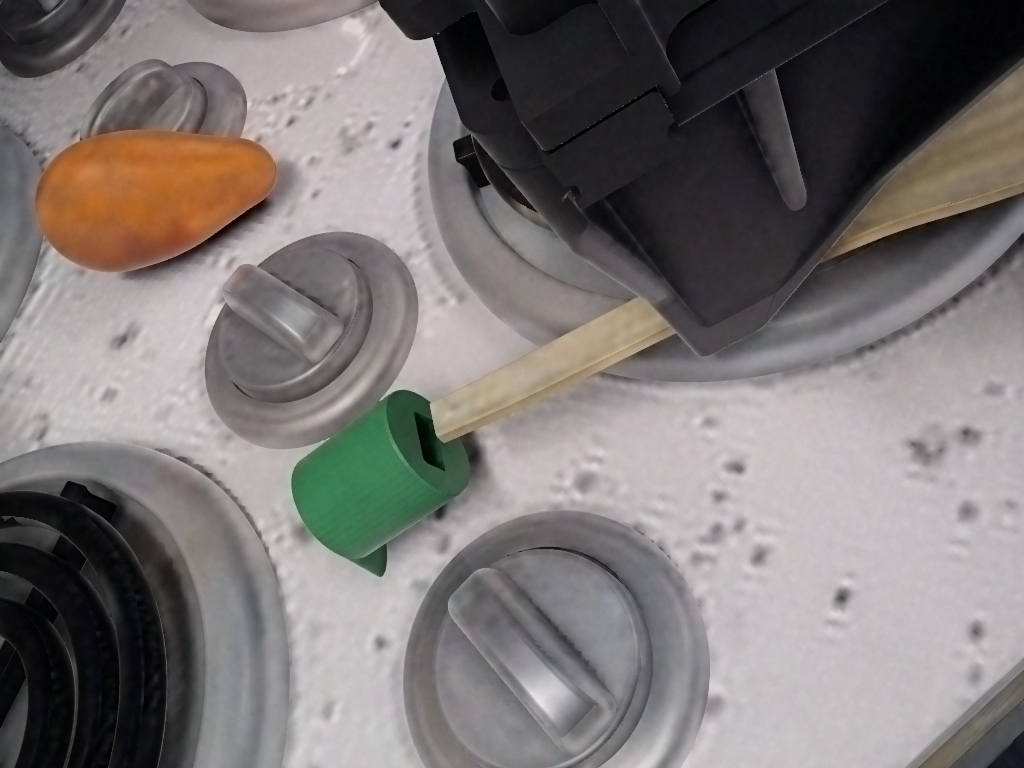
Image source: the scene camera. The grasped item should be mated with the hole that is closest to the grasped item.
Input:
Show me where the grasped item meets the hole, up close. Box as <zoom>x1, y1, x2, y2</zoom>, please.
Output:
<zoom>390, 330, 590, 530</zoom>
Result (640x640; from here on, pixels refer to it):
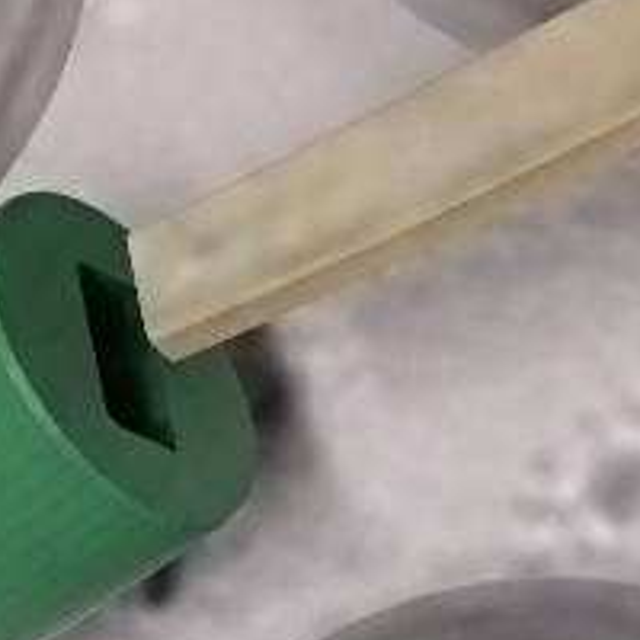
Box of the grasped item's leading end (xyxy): [125, 231, 172, 363]
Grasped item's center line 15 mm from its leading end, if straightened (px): (356, 150)
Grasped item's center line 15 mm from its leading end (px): (389, 177)
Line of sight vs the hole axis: 62°
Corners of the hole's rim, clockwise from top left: (74, 257), (143, 293), (178, 454), (108, 420)
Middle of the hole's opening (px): (126, 354)
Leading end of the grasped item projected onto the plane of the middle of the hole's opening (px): (94, 335)
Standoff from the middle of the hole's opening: 4.1 mm
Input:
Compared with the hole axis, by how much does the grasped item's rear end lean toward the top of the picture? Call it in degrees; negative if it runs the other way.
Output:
-8
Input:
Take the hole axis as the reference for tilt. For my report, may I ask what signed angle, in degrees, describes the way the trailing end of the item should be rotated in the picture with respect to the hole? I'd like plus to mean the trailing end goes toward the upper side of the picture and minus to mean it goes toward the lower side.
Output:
+8°
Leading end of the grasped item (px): (148, 297)
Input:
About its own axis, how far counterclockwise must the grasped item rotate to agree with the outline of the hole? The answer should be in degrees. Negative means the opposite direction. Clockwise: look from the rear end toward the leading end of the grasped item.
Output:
2
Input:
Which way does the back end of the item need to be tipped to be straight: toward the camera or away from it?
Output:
The back end needs to be tipped toward the camera.
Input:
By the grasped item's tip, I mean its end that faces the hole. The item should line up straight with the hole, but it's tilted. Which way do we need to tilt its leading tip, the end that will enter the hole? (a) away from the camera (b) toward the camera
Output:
a
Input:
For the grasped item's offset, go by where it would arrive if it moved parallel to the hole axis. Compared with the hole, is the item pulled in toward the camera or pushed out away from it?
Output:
Pulled in
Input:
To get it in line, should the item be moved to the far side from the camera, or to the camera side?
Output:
To the far side from the camera, 1.8 mm.
